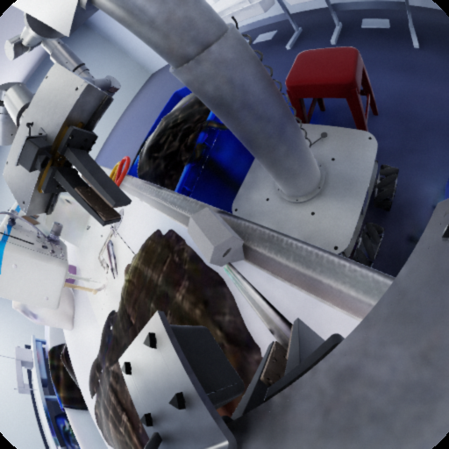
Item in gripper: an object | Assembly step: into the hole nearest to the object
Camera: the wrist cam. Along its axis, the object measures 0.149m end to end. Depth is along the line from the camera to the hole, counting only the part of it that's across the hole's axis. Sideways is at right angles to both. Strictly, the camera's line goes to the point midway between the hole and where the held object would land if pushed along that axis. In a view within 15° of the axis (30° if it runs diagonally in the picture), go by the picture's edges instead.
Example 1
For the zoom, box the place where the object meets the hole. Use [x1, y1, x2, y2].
[160, 210, 260, 310]
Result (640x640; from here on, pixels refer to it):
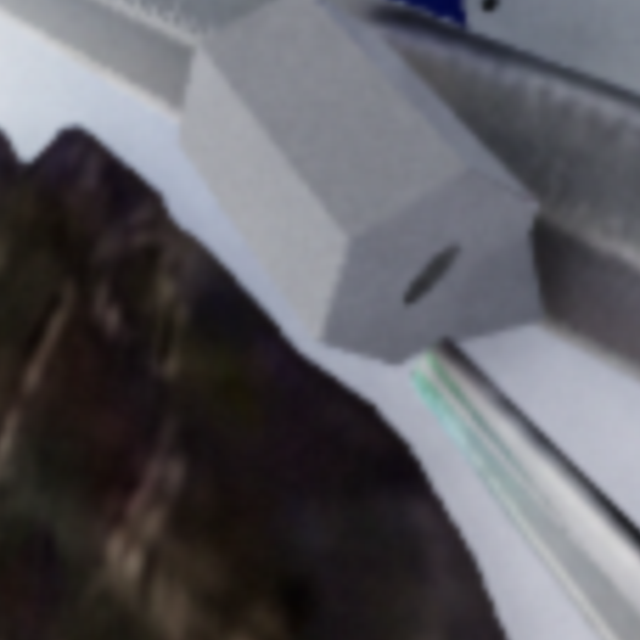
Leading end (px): (425, 355)
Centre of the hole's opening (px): (431, 274)
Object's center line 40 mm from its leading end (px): (613, 576)
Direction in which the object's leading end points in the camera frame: [-0.52, -0.51, 0.69]

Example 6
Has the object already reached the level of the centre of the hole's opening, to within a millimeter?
No
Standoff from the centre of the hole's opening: 7.3 mm
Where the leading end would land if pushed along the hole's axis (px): (396, 317)

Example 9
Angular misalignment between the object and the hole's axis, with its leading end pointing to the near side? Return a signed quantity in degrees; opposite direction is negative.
-4

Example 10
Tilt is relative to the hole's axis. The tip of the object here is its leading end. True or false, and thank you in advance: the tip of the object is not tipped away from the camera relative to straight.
False
